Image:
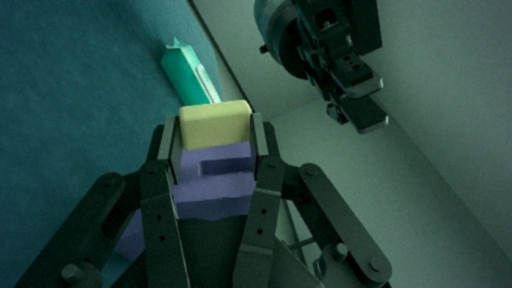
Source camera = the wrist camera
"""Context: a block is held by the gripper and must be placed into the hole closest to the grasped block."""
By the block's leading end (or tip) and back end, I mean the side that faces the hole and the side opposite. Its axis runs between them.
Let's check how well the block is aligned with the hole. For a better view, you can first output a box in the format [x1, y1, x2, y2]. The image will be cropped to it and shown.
[150, 70, 320, 240]
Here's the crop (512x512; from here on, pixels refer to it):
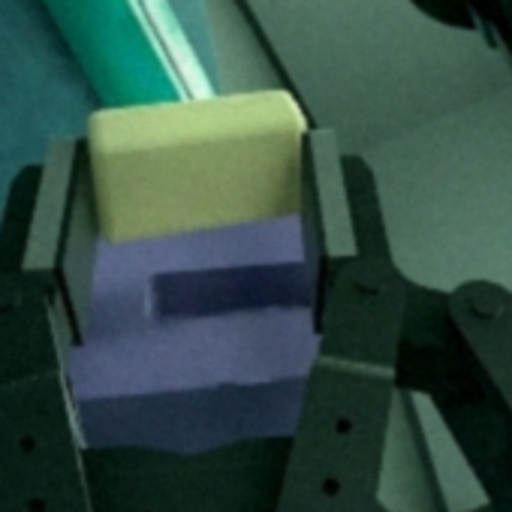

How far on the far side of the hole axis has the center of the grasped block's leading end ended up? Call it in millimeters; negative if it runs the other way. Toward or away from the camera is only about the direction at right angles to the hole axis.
-6.3

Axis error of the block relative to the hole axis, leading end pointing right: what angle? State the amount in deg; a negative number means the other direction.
-1.1

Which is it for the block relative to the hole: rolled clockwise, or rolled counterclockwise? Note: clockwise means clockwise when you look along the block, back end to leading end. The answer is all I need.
Counterclockwise

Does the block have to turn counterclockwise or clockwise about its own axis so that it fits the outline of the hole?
Clockwise

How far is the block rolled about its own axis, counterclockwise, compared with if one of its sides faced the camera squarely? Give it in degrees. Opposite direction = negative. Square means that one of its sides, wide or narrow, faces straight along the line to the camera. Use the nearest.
7.6

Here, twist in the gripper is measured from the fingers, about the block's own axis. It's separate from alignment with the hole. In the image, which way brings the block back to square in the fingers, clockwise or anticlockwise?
clockwise

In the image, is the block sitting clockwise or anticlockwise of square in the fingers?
anticlockwise

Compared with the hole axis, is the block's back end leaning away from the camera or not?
Yes

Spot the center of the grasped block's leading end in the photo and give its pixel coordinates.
[200, 214]

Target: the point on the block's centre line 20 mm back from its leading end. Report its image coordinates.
[194, 132]

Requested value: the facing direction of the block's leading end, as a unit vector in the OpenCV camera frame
[-0.02, 0.82, 0.57]

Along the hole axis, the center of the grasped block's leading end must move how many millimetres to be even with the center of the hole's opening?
28.4 mm

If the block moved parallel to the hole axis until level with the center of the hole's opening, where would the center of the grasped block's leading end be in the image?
[211, 310]

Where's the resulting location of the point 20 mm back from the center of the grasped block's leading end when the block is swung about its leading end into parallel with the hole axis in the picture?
[192, 134]

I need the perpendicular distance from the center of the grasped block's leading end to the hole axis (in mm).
9.4 mm
